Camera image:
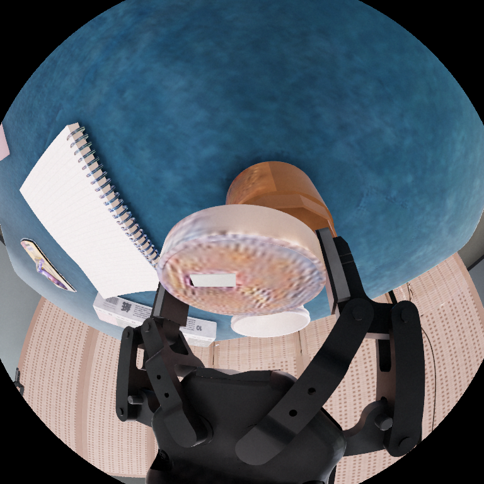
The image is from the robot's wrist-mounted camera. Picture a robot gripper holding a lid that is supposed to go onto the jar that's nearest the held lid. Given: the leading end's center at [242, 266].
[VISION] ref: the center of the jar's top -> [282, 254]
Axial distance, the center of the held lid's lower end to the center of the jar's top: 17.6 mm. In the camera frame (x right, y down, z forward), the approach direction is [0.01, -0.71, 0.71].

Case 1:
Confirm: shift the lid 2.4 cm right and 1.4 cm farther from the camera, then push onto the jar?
No. Tilt the lid's back end 2 degrees right and 5 degrees closer to the camera, pivoting on its leading end. Then make that move, and guide it straight on.
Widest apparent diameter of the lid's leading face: 157 px
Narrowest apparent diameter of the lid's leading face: 94 px
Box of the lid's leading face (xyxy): [164, 203, 321, 297]
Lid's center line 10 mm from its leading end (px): [241, 283]
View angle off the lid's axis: 58 degrees
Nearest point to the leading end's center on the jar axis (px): [285, 276]
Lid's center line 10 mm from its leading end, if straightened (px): [242, 282]
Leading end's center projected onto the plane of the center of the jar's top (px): [242, 242]
